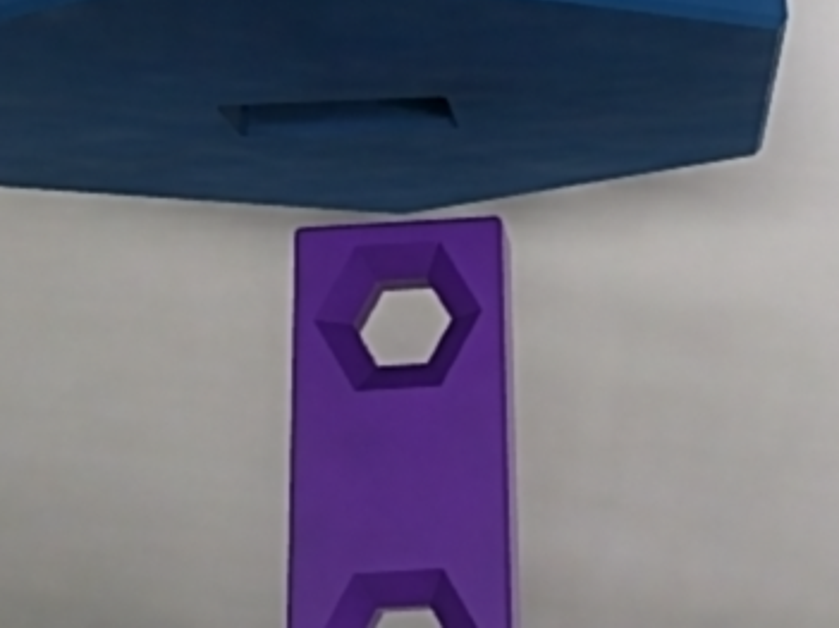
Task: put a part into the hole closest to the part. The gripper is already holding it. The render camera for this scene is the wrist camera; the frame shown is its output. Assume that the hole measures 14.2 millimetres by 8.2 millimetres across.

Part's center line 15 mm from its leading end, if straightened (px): (404, 497)
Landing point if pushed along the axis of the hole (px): (405, 90)
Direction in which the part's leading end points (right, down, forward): [-0.05, -0.91, 0.40]
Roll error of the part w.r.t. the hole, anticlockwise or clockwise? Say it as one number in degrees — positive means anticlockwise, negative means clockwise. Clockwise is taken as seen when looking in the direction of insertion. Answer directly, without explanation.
+1
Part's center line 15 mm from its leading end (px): (405, 495)
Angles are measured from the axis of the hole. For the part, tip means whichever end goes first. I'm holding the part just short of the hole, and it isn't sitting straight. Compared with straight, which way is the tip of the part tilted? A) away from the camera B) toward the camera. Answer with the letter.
A
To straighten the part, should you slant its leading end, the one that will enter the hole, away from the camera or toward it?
toward
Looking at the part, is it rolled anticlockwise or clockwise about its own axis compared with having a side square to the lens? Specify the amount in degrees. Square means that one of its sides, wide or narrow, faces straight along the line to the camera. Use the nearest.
8° anticlockwise
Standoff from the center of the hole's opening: 8.8 mm
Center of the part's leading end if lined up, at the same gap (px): (338, 255)
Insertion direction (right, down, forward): [-0.04, -0.94, 0.33]
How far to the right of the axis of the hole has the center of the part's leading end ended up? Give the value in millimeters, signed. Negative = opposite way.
+3.9
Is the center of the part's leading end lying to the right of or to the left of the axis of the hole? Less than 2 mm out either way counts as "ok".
Right
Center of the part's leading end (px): (404, 233)
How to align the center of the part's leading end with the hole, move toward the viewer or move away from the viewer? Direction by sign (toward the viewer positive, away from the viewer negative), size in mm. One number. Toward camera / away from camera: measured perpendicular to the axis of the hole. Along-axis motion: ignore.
-6.5
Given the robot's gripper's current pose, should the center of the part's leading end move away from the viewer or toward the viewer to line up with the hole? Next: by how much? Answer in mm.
6.5 mm away
